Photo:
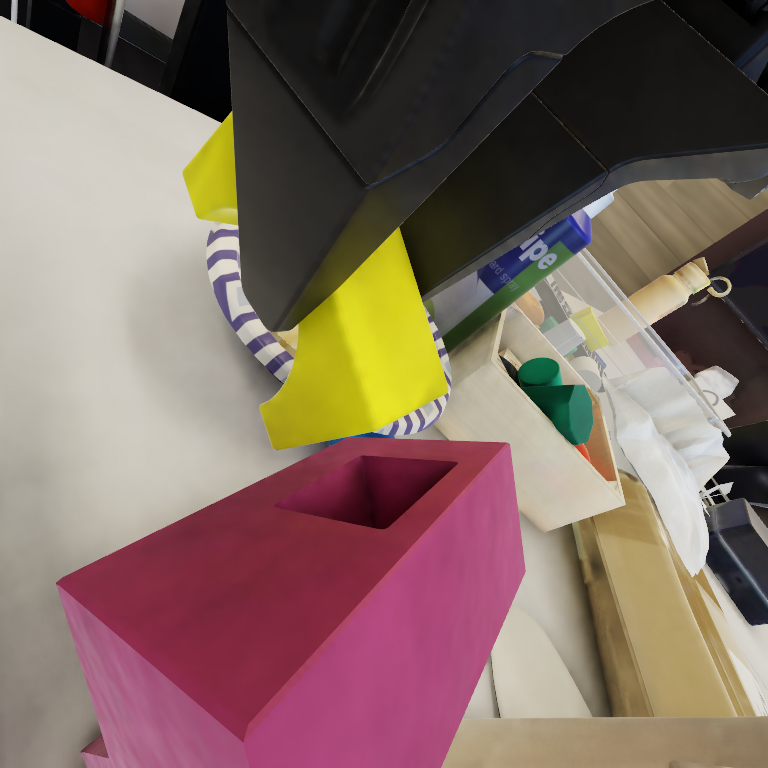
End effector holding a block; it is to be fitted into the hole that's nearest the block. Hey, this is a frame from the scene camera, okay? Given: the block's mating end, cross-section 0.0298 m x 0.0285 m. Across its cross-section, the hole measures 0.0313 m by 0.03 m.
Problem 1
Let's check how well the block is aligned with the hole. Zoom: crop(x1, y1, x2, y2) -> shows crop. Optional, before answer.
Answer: crop(170, 200, 560, 590)
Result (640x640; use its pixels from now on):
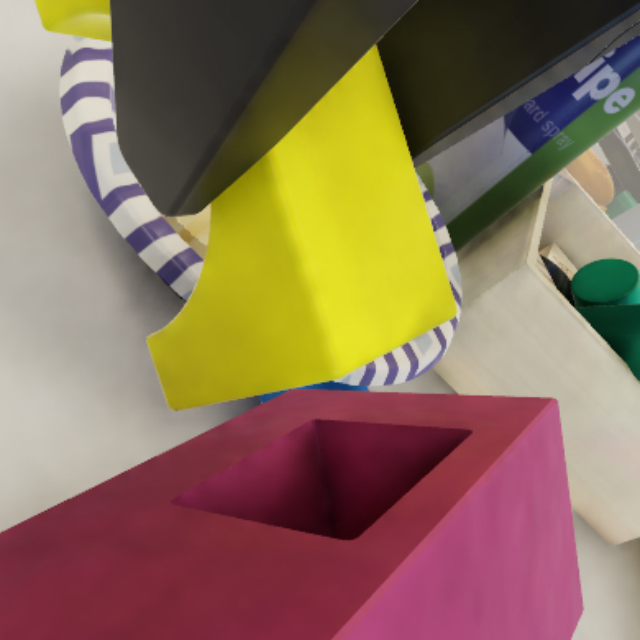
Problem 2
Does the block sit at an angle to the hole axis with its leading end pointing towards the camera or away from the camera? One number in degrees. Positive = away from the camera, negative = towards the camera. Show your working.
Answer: If it were straight, the block would be seen about 77° from end-on
It's seen about 84° from end-on
Its back end leans 84 - 77 = 7° away from the camera, so its leading end points towards the camera
Answer: -7
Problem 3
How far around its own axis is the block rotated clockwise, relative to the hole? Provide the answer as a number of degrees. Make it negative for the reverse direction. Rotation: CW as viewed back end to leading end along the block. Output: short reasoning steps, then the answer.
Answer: Across its leading end, its midline runs from [248, 379] to [411, 343]
Matched to the hole, that would run from [249, 379] to [410, 343]
So it's rolled about 1° counterclockwise
Answer: -1
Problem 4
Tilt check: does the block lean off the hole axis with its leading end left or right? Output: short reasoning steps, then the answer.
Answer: Leading end at [321, 363]
20 mm back along its center line: [275, 217]
If it were straight, that would be at [295, 211]
The difference has a component of 20.6 px left
At about 7.77 px/mm, that's 20.6 / 7.77 = 2.7 mm
Its back end leans asin(2.7 / 20) = 8° that way, so its leading end points right
Answer: Right
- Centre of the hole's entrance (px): [328, 464]
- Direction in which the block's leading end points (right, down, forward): [0.30, 0.95, 0.03]
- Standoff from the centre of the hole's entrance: 14.4 mm
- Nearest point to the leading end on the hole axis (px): [310, 363]
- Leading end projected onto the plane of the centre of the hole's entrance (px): [339, 466]
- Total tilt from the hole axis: 10 degrees
